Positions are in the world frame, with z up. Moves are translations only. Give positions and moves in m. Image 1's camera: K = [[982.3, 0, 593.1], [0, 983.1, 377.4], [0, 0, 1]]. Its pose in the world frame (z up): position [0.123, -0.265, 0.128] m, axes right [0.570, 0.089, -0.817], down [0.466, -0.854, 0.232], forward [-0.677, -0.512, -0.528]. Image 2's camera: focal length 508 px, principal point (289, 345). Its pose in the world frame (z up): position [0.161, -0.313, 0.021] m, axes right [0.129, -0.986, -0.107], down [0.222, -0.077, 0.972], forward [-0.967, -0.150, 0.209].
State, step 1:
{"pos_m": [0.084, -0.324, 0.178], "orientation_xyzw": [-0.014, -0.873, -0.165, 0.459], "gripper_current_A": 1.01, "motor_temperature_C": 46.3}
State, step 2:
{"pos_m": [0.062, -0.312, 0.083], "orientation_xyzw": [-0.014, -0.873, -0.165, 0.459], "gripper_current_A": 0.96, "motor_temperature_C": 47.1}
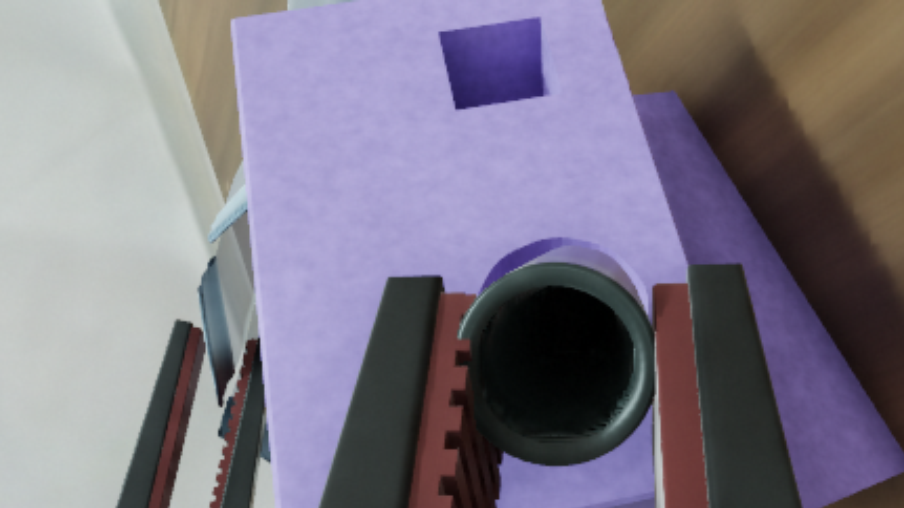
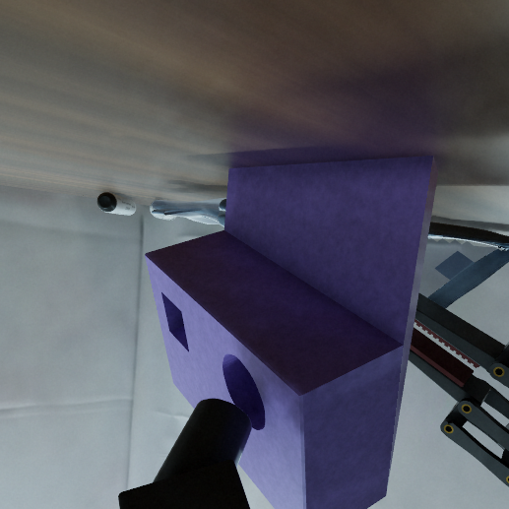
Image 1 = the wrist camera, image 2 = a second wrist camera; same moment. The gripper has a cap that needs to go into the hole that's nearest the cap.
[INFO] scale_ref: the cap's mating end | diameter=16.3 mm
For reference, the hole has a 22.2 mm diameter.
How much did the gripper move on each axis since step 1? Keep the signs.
[-0.022, 0.012, -0.095]

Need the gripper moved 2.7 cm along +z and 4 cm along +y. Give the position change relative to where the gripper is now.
[0.000, 0.040, 0.027]
